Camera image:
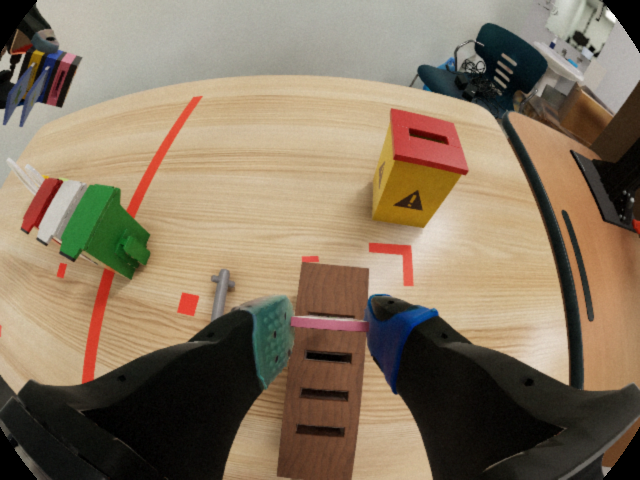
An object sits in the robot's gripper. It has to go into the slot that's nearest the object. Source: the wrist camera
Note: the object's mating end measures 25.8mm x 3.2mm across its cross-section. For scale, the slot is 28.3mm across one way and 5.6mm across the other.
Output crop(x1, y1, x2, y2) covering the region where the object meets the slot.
crop(270, 230, 400, 360)
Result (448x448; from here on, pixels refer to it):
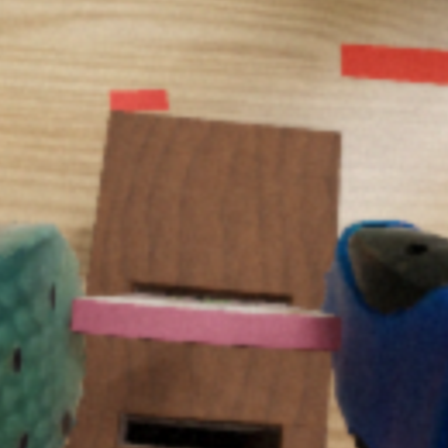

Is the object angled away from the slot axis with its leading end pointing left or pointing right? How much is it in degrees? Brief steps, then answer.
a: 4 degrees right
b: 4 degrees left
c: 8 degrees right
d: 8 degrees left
Leading end at (209, 307)
50 mm back along its center line: (207, 317)
If it were straight, that would be at (237, 248)
The difference has a component of 30.0 px left
At about 7.99 px/mm, that's 30.0 / 7.99 = 3.8 mm
Its tail end leans asin(3.8 / 50) = 4° that way, so its leading end points right
Answer: a

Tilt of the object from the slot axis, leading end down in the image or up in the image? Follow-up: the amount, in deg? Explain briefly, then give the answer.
Leading end at (209, 307)
50 mm back along its center line: (207, 317)
If it were straight, that would be at (237, 248)
The difference has a component of 67.4 px down in the image
At about 7.79 px/mm, that's 67.4 / 7.79 = 8.7 mm
Its tail end leans asin(8.7 / 50) = 10° that way, so its leading end points up in the image
Answer: up, 10 degrees

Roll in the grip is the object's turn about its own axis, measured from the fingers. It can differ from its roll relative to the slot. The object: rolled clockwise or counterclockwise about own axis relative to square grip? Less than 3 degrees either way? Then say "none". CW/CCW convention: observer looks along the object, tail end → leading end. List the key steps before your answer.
Across its leading end, its midline runs from (138, 302) to (281, 312)
Square in the fingers, that would run from (138, 309) to (281, 305)
So it's rolled about 6° clockwise
Answer: clockwise

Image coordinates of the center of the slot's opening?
(210, 307)

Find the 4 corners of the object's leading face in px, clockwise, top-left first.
(139, 293), (281, 303), (280, 320), (137, 310)

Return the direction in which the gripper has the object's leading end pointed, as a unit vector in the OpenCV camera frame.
[0.05, 0.28, 0.96]

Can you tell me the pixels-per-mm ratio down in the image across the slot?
5.3

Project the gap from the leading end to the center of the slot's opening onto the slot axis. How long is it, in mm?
Hard to tell from nearly end-on: about 0 to 12 mm. A look from the side would help.

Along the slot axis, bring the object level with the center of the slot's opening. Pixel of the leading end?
(209, 309)
